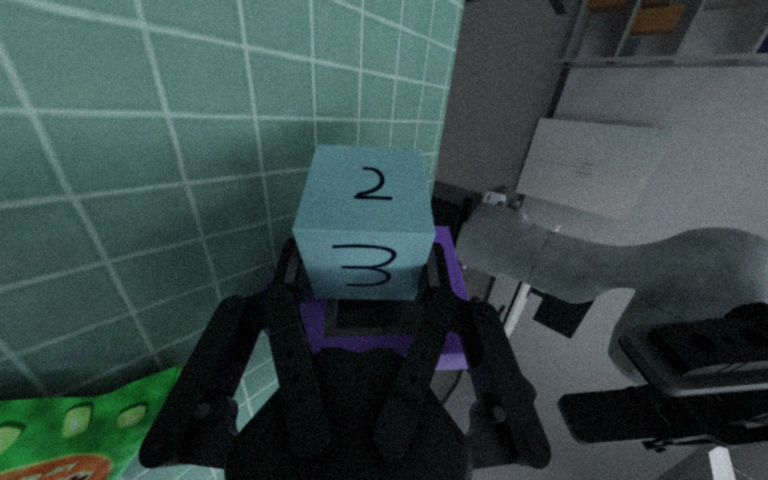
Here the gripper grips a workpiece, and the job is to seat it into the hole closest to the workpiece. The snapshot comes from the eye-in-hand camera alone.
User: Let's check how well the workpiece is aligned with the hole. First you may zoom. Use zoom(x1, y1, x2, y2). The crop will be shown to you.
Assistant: zoom(240, 150, 470, 380)
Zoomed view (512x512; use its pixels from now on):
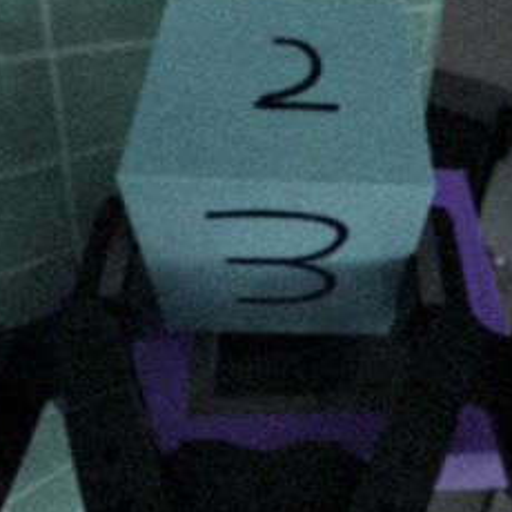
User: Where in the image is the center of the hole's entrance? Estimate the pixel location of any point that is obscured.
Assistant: (321, 282)
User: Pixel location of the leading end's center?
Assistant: (283, 236)
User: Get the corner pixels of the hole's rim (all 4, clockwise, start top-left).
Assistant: (224, 198), (409, 196), (445, 389), (206, 396)
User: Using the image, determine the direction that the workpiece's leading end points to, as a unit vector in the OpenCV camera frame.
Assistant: [-0.05, 0.62, 0.78]
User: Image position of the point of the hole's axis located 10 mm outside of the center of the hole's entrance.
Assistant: (322, 264)
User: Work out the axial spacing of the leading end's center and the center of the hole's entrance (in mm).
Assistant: 5
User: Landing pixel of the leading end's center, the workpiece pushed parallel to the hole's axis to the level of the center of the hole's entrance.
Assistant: (283, 244)
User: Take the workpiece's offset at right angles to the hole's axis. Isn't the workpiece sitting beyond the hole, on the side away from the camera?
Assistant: Yes
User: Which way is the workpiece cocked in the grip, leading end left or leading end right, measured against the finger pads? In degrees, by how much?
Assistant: 0.1° left
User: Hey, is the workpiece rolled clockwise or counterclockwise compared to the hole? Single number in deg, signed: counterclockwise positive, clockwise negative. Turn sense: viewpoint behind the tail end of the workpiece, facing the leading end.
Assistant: -2.0
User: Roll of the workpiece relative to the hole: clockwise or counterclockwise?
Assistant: Clockwise
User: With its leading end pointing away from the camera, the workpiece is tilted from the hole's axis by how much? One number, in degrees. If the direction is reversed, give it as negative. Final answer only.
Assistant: 2.1
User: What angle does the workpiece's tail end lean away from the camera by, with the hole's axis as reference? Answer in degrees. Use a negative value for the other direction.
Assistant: -2.1
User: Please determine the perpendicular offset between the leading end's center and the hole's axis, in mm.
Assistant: 20
